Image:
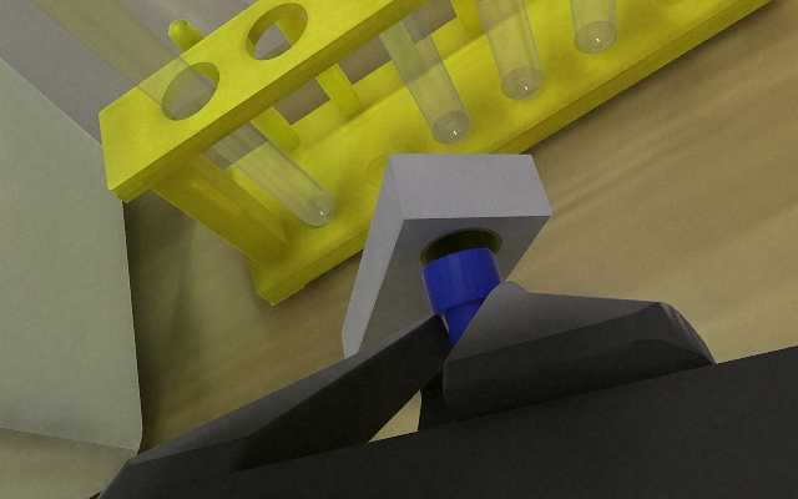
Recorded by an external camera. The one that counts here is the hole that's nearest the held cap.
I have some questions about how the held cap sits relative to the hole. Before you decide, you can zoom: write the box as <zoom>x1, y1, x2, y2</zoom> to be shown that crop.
<zoom>340, 190, 500, 350</zoom>
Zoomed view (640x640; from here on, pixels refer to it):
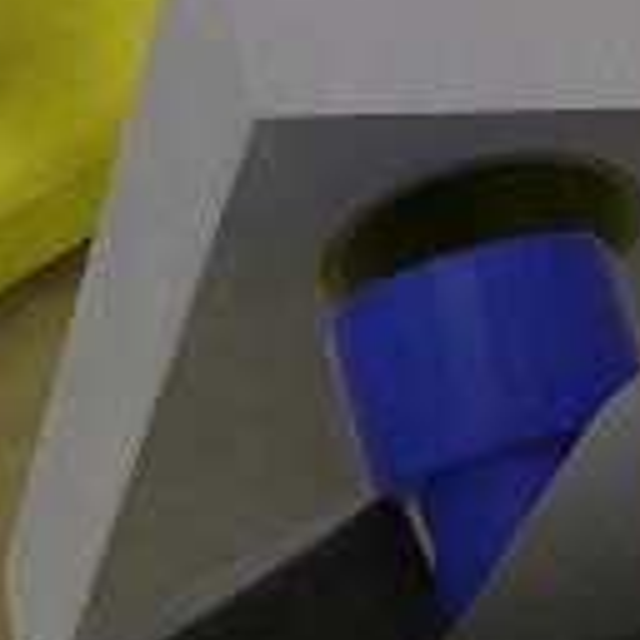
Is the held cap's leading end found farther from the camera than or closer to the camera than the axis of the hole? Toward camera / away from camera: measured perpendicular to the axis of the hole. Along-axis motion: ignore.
closer
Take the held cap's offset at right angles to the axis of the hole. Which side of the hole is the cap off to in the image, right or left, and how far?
Left, 1.6 mm
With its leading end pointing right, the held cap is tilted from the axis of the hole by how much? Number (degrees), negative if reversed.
-3
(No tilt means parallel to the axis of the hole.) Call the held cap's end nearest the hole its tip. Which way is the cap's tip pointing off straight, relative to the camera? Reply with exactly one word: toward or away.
toward
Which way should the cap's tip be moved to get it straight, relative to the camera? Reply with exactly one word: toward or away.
away
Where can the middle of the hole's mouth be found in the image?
(484, 244)
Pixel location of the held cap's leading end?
(464, 282)
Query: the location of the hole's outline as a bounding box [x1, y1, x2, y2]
[338, 160, 631, 319]
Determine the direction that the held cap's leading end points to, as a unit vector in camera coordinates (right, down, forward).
[-0.26, -0.93, 0.25]
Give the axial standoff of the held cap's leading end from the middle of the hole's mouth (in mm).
5.1
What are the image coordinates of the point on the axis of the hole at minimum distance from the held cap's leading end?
(504, 320)
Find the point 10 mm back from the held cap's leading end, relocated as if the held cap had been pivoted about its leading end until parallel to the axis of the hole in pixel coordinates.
(506, 446)
